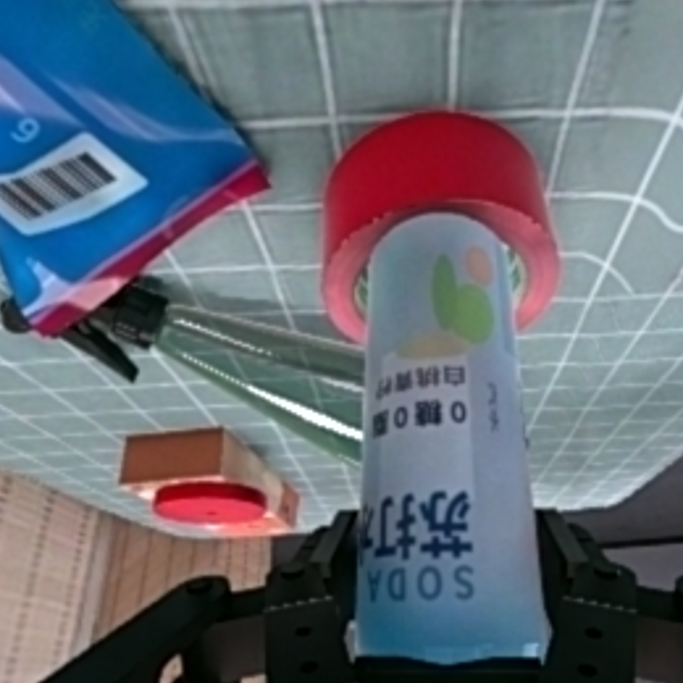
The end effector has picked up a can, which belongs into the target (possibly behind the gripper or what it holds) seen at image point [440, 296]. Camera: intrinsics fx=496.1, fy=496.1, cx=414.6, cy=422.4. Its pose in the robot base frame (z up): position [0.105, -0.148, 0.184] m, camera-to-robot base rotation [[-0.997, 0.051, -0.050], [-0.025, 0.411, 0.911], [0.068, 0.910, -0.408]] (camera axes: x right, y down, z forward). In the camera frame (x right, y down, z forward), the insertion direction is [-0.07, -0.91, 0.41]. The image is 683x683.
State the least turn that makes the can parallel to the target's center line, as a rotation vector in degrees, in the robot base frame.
[2, -3, 0]
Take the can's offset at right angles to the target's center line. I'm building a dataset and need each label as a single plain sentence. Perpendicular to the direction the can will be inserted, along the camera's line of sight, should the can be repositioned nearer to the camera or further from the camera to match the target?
It should be repositioned further from the camera.
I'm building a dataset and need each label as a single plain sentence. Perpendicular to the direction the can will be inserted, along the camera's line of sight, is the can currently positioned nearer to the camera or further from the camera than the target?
It is positioned nearer to the camera.
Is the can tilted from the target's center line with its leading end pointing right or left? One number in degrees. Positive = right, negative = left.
4
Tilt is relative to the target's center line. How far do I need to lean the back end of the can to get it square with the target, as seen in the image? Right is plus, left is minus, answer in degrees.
4°
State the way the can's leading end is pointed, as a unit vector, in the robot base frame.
[-0.06, -0.03, -1.00]
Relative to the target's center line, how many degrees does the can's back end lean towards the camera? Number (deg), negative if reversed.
-1
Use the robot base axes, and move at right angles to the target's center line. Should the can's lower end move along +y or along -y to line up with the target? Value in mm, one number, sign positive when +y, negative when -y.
28.4
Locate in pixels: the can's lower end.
(437, 255)
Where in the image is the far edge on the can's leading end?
(441, 292)
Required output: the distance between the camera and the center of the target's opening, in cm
22.1 cm
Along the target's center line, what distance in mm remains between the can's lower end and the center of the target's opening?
3.6 mm
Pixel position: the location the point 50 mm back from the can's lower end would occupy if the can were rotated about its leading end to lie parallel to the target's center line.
(450, 371)
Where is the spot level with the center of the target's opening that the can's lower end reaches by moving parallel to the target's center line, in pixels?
(437, 248)
